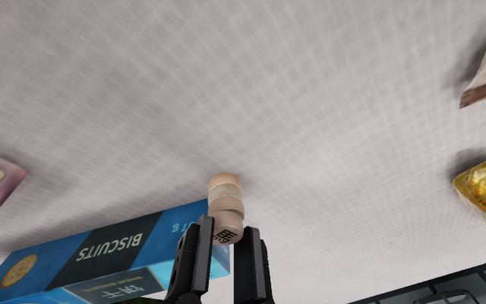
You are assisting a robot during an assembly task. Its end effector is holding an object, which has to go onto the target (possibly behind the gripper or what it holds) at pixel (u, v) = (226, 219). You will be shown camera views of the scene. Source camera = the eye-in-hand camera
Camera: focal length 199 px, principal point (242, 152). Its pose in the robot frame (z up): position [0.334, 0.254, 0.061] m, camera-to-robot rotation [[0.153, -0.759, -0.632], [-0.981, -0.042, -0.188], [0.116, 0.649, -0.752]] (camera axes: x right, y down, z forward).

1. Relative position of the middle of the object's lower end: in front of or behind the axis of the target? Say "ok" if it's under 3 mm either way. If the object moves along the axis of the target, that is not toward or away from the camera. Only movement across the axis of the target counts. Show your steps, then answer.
Leading end at (223, 221), target at (226, 219)
Gap along the axis ≈ 2.2 mm
Pushed straight on, it lands at (223, 218)
Its miss has a component of 1.3 px toward the viewer
Scale that way ≈ 0.81 px/mm
Offset = 1.3 / 0.81 = 1.6 mm
=> ok
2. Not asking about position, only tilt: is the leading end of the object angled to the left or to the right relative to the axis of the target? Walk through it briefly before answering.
Leading end at (223, 221)
10 mm back along its center line: (223, 235)
If it were straight, that would be at (224, 235)
The difference has a component of 1.0 px to the left
At about 1.63 px/mm, that's 1.0 / 1.63 = 0.6 mm
Its tail end leans asin(0.6 / 10) = 3° that way, so its leading end points to the right
=> right
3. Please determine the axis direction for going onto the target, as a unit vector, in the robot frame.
[0.00, 0.00, -1.00]
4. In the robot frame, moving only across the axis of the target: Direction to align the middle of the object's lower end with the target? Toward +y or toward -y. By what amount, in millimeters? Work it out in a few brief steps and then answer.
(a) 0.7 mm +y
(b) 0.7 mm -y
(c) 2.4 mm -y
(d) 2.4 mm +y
Move to the right ≈ 2.2 mm, along [0.13, -0.99, 0.00]
Move away from the viewer ≈ 1.6 mm, along [-0.99, -0.13, 0.00]
y: 2.2 × -0.99 + 1.6 × -0.13 = -2.4 mm
=> c
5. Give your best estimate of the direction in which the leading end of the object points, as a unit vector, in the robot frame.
[-0.02, -0.06, -1.00]
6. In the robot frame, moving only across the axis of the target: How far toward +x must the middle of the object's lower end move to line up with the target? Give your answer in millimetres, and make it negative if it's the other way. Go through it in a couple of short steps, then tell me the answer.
Move to the right ≈ 2.2 mm, along [0.13, -0.99, 0.00]
Move away from the viewer ≈ 1.6 mm, along [-0.99, -0.13, 0.00]
x: 2.2 × 0.13 + 1.6 × -0.99 = -1.3 mm
=> -1.3
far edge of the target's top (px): (227, 228)
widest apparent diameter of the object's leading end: 37 px
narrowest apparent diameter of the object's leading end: 21 px
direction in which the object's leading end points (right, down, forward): [-0.06, -0.63, 0.78]
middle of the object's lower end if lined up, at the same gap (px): (227, 222)
